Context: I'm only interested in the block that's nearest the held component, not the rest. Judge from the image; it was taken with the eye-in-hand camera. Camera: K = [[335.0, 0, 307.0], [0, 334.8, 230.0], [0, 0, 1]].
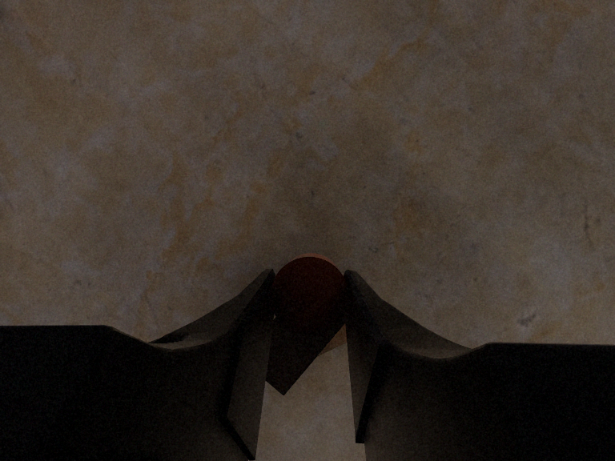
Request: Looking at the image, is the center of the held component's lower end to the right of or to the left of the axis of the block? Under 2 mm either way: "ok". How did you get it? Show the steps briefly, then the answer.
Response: Leading end at [310, 284], block at [297, 335]
Gap along the axis ≈ 19.4 mm
Pushed straight on, it lands at [312, 277]
Its miss has a component of 14.7 px to the right
Scale that way ≈ 1.91 px/mm
Offset = 14.7 / 1.91 = 7.7 mm
Final answer: right
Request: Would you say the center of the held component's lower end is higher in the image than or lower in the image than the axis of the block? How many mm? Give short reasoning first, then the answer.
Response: Leading end at [310, 284], block at [297, 335]
Gap along the axis ≈ 19.4 mm
Pushed straight on, it lands at [312, 277]
Its miss has a component of 57.6 px toward the top of the picture
Scale that way ≈ 1.9 px/mm
Offset = 57.6 / 1.9 = 30.3 mm
Final answer: 30.3 mm higher
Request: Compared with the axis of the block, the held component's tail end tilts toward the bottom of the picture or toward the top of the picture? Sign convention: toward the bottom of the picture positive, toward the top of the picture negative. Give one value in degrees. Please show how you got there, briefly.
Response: Leading end at [310, 284]
20 mm back along its center line: [309, 292]
If it were straight, that would be at [308, 294]
The difference has a component of 2.0 px toward the top of the picture
At about 2.46 px/mm, that's 2.0 / 2.46 = 0.8 mm
Its tail end leans asin(0.8 / 20) = 2° that way, so its leading end points toward the bottom of the picture
Final answer: -2
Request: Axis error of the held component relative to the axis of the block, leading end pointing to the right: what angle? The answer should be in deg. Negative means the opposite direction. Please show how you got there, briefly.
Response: Leading end at [310, 284]
20 mm back along its center line: [309, 292]
If it were straight, that would be at [308, 294]
The difference has a component of 1.2 px to the right
At about 2.47 px/mm, that's 1.2 / 2.47 = 0.5 mm
Its tail end leans asin(0.5 / 20) = 1° that way, so its leading end points to the left
Final answer: -1
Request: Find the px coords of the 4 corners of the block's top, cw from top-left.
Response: [312, 272], [357, 310], [283, 396], [239, 359]
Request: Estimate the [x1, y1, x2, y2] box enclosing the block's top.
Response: [239, 272, 357, 396]
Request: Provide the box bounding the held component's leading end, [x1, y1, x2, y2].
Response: [279, 253, 342, 316]
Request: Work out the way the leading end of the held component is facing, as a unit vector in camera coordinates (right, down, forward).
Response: [0.03, 0.01, 1.00]
